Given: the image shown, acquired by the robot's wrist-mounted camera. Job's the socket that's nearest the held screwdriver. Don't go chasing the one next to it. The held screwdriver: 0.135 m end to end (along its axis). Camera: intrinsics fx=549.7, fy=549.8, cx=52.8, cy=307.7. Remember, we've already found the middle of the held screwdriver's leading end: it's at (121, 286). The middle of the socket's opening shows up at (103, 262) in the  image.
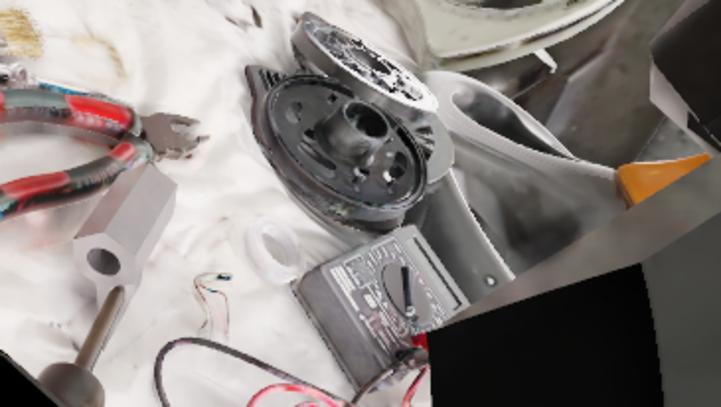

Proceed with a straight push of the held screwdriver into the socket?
Not yet. Swing the held screwdriver's tail end 9.3° further from the camera, pivoting on its leading end. Shift the held screwdriver 0.0098 m to the left and 0.0042 m nearer to the camera. Then guide it straight in.
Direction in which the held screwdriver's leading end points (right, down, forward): [0.38, -0.58, 0.73]
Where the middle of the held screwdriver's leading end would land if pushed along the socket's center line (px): (123, 283)
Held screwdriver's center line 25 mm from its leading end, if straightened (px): (92, 336)
